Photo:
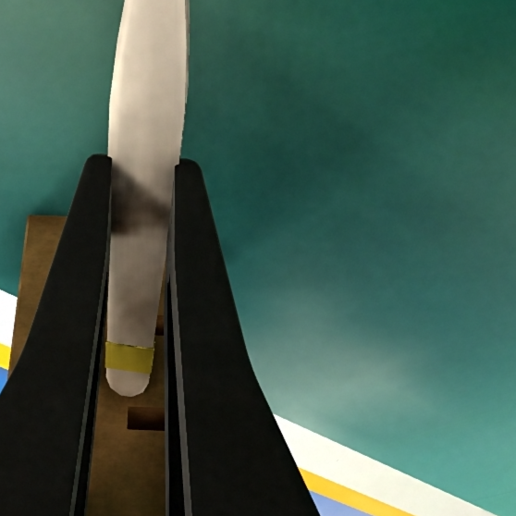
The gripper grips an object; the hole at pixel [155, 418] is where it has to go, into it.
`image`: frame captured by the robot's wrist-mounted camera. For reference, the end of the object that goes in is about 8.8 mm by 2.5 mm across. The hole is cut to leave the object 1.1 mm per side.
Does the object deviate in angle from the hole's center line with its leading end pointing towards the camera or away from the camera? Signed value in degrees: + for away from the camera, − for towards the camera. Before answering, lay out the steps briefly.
If it were straight, the object would be seen about 25° from end-on
It's seen about 28° from end-on
Its tail end leans 28 - 25 = 3° away from the camera, so its leading end points towards the camera
So: -3
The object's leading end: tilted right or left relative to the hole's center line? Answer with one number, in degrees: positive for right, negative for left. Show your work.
Leading end at [127, 391]
50 mm back along its center line: [135, 233]
If it were straight, that would be at [131, 249]
The difference has a component of 3.0 px right
At about 6.56 px/mm, that's 3.0 / 6.56 = 0.5 mm
Its tail end leans asin(0.5 / 50) = 1° that way, so its leading end points left
So: -1
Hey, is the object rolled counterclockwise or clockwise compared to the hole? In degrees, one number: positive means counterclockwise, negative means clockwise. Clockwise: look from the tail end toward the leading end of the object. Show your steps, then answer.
Across its leading end, its midline runs from [113, 389] to [140, 393]
Matched to the hole, that would run from [112, 390] to [141, 391]
So it's rolled about 6° clockwise
So: -6
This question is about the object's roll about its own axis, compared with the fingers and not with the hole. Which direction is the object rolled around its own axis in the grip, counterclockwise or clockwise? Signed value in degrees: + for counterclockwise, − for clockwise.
-6
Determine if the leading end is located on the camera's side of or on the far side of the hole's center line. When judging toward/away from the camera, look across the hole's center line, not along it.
Far side
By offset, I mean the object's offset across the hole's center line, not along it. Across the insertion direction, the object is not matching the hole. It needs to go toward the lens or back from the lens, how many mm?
Toward the lens, 4.6 mm.
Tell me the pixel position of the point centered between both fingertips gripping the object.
[142, 170]
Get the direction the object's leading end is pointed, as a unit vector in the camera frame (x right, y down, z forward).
[-0.02, 0.63, 0.78]
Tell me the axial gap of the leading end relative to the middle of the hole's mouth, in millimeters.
1.8 mm
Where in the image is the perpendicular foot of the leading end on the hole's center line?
[156, 415]
